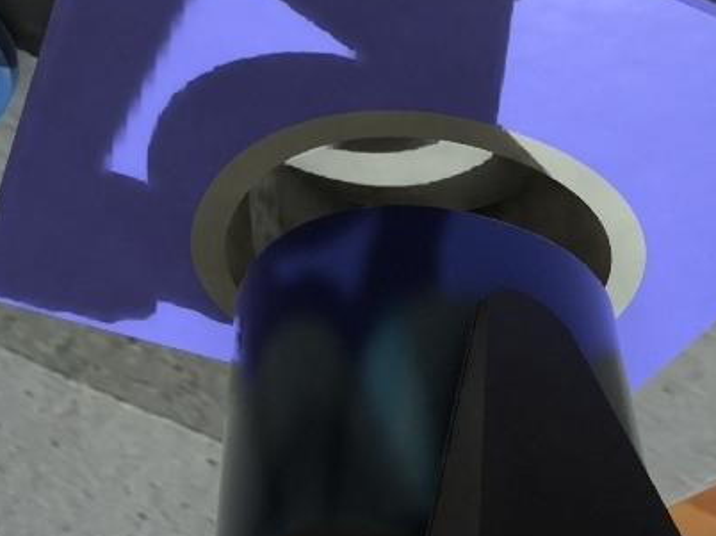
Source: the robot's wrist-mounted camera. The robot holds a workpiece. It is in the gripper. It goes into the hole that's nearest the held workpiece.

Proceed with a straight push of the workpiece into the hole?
Not yet. Shift the workpiece 2 mm further from the camera. Then guide it straight in.
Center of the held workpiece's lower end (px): [425, 322]
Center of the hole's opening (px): [418, 266]
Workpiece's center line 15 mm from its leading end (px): [433, 458]
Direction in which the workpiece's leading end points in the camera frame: [0.01, -0.71, 0.71]
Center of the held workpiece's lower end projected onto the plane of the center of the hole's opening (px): [420, 255]
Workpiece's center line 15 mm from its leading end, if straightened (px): [433, 459]
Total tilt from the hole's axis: 1°
